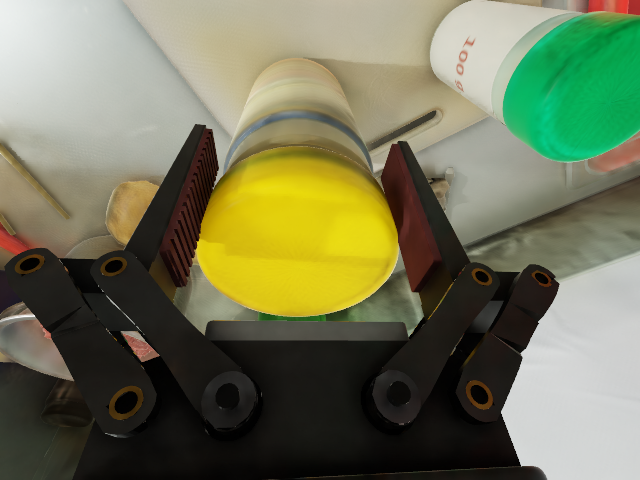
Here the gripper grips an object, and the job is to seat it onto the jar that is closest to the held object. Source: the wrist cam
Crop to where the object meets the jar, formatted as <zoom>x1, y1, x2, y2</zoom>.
<zoom>170, 20, 440, 290</zoom>
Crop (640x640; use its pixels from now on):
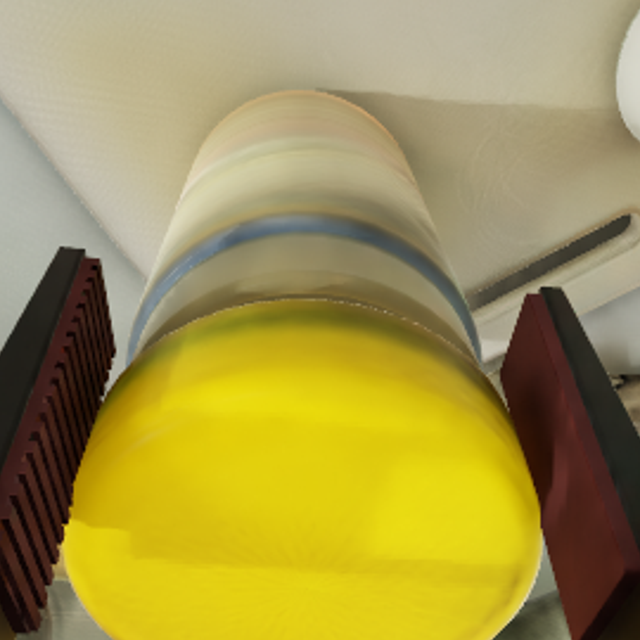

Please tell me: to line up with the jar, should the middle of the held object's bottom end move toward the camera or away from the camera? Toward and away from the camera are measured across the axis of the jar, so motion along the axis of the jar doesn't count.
Toward

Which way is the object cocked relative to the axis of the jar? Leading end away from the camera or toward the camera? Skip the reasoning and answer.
Toward
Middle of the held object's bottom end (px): (308, 491)
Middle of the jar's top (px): (309, 462)
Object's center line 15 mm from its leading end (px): (308, 540)
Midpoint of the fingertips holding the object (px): (316, 288)
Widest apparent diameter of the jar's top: 384 px
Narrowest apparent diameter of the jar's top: 312 px
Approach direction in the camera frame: [-0.06, -0.66, 0.75]
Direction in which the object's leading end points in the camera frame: [-0.05, -0.71, 0.70]
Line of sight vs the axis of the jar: 36°
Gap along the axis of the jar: 9.0 mm
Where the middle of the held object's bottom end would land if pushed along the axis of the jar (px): (307, 466)
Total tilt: 4°
